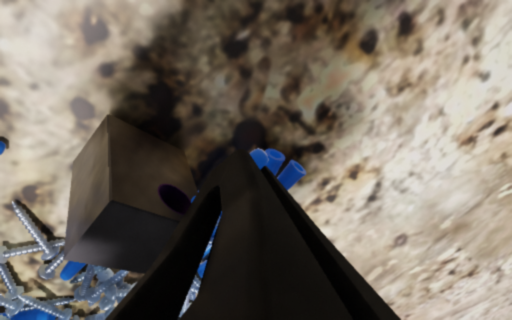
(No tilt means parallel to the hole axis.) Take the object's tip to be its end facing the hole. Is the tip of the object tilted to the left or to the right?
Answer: The tip is tilted to the left.
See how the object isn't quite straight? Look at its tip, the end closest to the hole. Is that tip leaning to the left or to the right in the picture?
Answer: Left
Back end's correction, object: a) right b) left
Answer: b
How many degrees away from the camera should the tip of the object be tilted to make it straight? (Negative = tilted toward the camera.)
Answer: -3°
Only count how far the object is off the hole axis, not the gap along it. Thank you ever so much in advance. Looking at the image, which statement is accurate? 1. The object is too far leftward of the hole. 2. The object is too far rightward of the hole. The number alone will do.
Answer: 2
